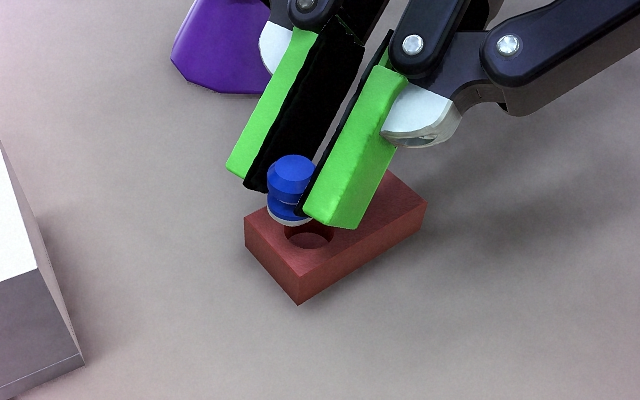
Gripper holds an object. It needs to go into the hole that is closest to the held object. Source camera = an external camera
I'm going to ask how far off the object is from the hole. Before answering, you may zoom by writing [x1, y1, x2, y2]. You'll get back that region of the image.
[190, 140, 370, 320]
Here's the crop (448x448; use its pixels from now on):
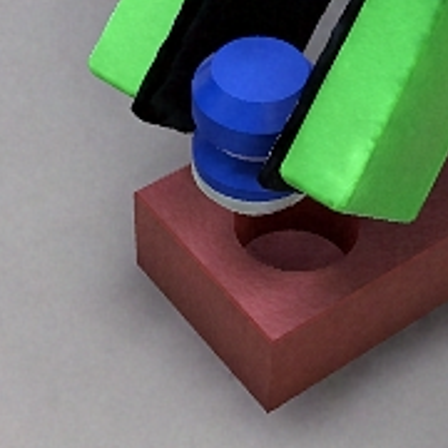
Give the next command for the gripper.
Move the object 4.8 mm right and 4.0 mm farther from the camera. Then guide it straight in.
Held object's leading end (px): (254, 181)
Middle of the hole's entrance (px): (296, 222)
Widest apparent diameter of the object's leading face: 111 px
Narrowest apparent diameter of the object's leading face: 81 px
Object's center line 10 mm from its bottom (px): (257, 113)
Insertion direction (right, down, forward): [-0.06, 0.69, 0.72]
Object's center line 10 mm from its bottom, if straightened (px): (257, 113)
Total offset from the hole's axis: 6.3 mm
